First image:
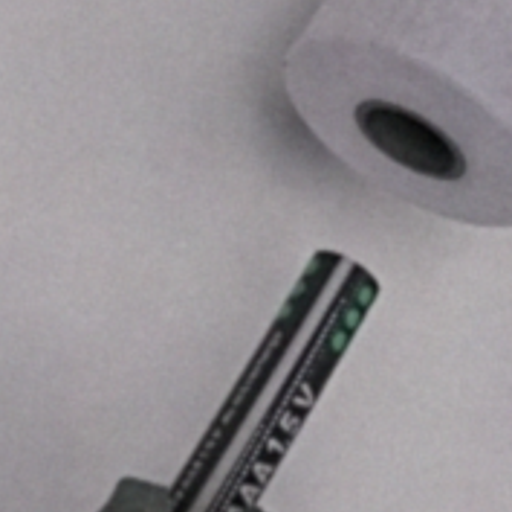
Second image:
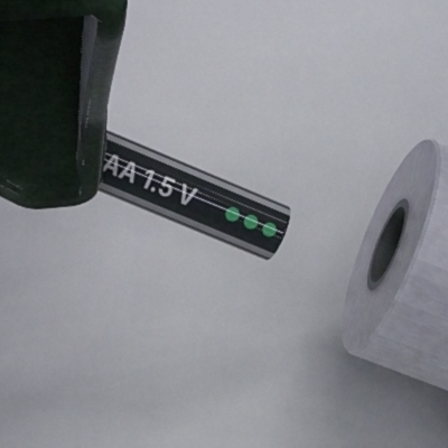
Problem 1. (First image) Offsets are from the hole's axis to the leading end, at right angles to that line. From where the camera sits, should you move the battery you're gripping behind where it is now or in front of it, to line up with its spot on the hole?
In front
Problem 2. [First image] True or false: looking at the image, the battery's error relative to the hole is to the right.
True
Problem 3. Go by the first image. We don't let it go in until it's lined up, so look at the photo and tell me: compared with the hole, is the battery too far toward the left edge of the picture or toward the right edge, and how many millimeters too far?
Toward the right edge, 1.9 mm
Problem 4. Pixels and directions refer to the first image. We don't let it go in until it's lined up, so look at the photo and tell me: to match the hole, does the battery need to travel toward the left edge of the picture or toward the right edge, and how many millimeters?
Toward the left edge, 1.9 mm
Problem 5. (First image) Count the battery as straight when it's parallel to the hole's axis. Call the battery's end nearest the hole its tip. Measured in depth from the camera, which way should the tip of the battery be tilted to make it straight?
Toward the camera
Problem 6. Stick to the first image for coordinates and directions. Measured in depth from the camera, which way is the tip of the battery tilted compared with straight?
Away from the camera
